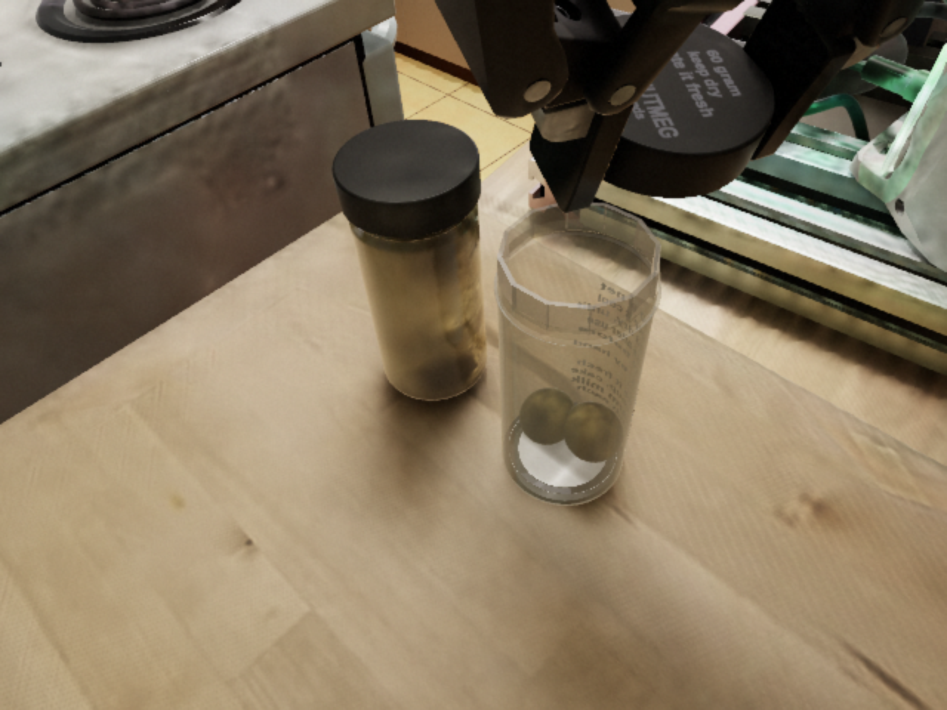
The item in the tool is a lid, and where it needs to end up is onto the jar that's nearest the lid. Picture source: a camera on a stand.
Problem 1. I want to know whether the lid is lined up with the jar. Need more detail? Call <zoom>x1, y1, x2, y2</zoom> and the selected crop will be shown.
<zoom>417, 0, 947, 530</zoom>
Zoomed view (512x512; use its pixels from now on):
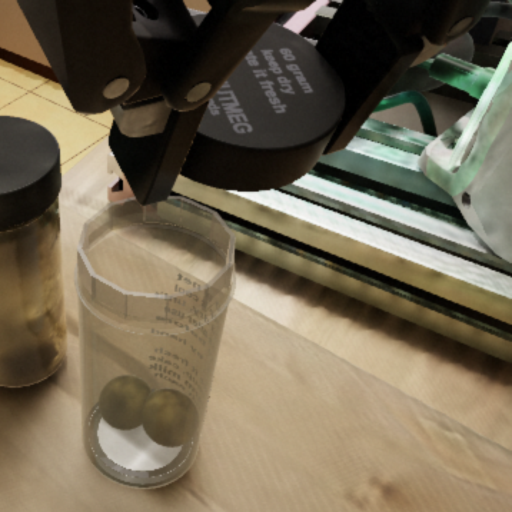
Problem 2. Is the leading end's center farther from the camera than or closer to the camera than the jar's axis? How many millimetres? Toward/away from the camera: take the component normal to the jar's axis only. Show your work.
Leading end at (226, 119), jar at (155, 242)
Gap along the axis ≈ 30.6 mm
Pushed straight on, it lands at (212, 213)
Its miss has a component of 33.3 px farther from the camera
Scale that way ≈ 2.27 px/mm
Offset = 33.3 / 2.27 = 14.7 mm
Answer: farther, 14.7 mm
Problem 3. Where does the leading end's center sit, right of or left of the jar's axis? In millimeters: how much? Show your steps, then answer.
Leading end at (226, 119), jar at (155, 242)
Gap along the axis ≈ 30.6 mm
Pushed straight on, it lands at (212, 213)
Its miss has a component of 53.7 px right
Scale that way ≈ 3.54 px/mm
Offset = 53.7 / 3.54 = 15.2 mm
Answer: right, 15.2 mm
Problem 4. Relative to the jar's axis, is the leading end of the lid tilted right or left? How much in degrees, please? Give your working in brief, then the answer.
Leading end at (226, 119)
10 mm back along its center line: (238, 87)
If it were straight, that would be at (231, 82)
The difference has a component of 7.1 px right
At about 4.17 px/mm, that's 7.1 / 4.17 = 1.7 mm
Its tail end leans asin(1.7 / 10) = 10° that way, so its leading end points left
Answer: left, 10°
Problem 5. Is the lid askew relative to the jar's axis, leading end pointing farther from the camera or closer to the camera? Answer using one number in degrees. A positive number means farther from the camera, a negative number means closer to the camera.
9
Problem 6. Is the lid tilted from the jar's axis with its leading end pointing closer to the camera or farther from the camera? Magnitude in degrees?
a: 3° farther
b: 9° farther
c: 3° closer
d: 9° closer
b
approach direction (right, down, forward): [0.06, 0.65, 0.76]
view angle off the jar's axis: 49°
